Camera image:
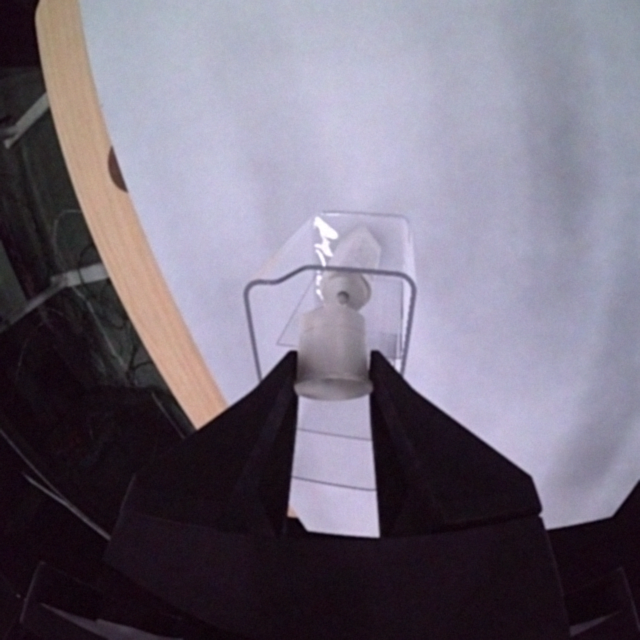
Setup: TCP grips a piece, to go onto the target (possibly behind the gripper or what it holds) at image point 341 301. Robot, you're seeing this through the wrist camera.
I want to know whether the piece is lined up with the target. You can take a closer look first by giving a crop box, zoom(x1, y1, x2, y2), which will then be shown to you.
zoom(260, 260, 400, 400)
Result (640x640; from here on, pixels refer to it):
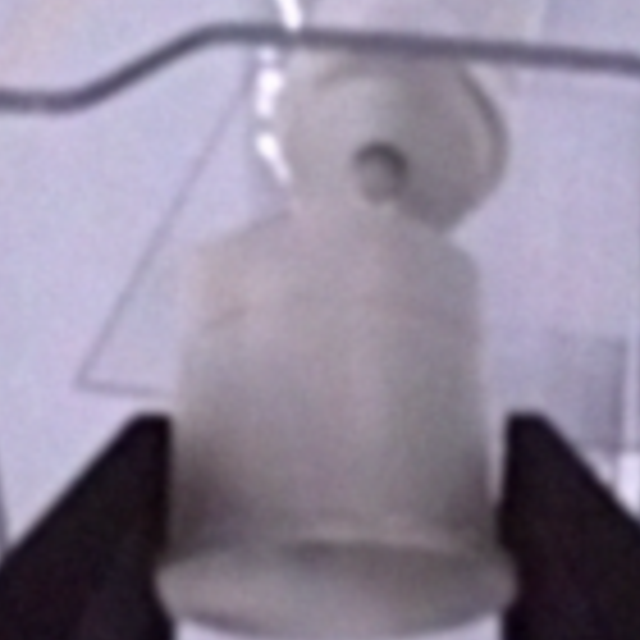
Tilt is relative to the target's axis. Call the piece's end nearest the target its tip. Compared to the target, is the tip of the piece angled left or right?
Left.
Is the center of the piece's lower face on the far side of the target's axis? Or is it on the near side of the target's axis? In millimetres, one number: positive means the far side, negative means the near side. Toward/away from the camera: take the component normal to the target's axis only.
-3
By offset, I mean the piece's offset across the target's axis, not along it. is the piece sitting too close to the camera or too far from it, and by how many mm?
too close to the camera, 3 mm
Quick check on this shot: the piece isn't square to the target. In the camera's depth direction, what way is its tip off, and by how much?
Toward the camera, 25°
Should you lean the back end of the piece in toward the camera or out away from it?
toward
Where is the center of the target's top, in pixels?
[373, 187]
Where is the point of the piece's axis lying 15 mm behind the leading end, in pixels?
[332, 456]
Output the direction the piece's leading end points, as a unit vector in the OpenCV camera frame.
[0.02, -0.87, 0.49]
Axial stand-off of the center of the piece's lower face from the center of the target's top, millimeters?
21 mm
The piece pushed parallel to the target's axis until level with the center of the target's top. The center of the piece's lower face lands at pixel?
[377, 157]
